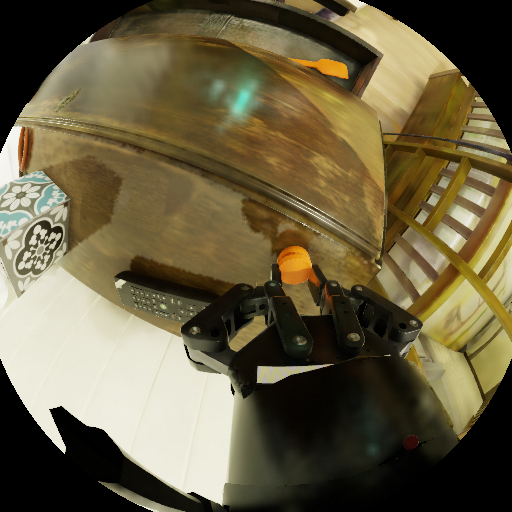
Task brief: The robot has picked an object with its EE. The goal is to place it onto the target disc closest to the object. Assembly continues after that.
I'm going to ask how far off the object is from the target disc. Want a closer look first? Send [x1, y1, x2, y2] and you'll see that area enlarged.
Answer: [250, 210, 350, 310]
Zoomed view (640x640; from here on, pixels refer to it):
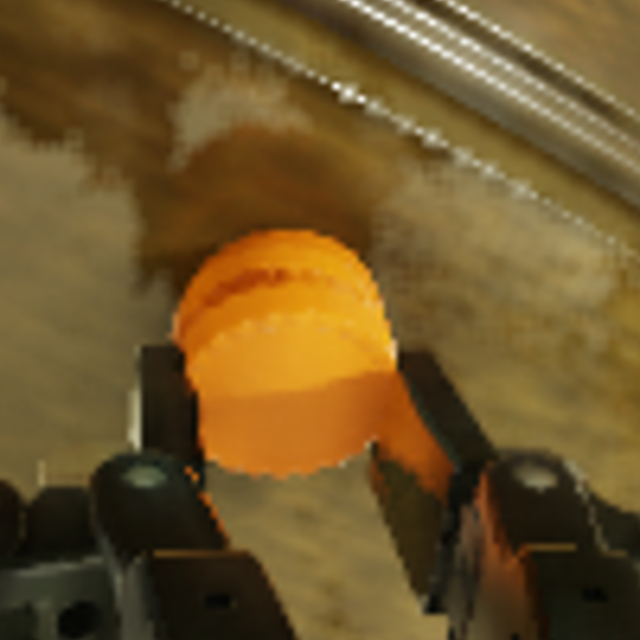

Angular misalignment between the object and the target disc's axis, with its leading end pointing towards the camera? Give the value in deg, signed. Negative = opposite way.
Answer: 8

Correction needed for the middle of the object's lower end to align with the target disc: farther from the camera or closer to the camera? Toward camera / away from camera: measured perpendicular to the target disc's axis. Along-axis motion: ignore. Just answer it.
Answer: Farther

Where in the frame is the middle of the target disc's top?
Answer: (279, 358)

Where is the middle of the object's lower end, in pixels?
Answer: (284, 367)

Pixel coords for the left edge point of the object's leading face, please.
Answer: (174, 384)

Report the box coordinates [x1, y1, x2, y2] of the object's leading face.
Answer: [172, 280, 393, 444]

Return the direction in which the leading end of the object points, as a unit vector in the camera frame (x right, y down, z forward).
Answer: [0.05, -0.64, 0.77]

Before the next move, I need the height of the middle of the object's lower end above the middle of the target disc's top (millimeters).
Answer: 8

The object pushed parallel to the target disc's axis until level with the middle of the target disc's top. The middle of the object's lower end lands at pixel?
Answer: (279, 337)
